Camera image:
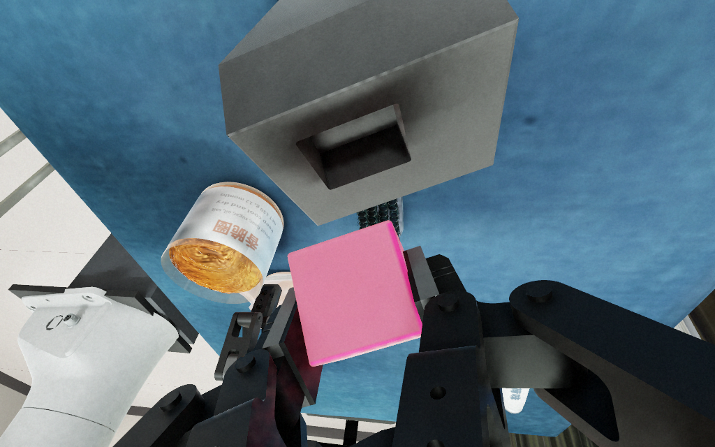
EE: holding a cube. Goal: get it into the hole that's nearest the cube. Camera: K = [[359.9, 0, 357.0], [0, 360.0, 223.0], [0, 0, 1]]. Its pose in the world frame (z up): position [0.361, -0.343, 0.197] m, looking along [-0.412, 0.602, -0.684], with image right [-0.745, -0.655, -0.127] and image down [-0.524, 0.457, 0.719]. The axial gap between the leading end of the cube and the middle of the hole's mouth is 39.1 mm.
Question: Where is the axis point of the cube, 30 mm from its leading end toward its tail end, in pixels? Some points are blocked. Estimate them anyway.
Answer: (372, 331)
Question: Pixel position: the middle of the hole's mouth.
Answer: (359, 152)
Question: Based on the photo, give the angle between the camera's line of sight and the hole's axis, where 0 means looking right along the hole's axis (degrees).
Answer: 55 deg
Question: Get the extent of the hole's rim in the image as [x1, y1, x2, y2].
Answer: [294, 102, 411, 190]
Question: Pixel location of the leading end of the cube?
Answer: (350, 248)
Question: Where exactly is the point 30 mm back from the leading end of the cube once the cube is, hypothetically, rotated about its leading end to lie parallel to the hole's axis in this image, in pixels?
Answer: (371, 330)
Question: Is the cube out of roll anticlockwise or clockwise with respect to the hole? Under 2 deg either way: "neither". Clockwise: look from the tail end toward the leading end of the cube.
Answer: neither
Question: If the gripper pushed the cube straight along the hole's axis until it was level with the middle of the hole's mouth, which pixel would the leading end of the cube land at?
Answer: (328, 162)
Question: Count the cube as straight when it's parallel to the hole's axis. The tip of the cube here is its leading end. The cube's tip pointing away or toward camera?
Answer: toward
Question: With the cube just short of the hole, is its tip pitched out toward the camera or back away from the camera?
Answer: Out toward the camera
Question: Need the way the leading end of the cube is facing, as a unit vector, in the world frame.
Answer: [0.52, -0.04, -0.85]
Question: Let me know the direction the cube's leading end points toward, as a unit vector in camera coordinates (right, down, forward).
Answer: [-0.26, -0.90, 0.34]
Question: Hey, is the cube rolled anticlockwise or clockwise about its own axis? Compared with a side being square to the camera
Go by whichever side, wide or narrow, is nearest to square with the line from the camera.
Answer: anticlockwise
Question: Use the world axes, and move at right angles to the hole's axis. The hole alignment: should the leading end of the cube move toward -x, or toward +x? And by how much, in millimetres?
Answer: -x, 7 mm
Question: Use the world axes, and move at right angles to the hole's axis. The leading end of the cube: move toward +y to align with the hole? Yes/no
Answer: no
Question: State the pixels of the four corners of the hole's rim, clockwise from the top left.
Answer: (294, 142), (398, 102), (411, 160), (329, 190)
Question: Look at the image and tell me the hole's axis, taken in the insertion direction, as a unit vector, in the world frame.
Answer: [0.47, 0.01, -0.88]
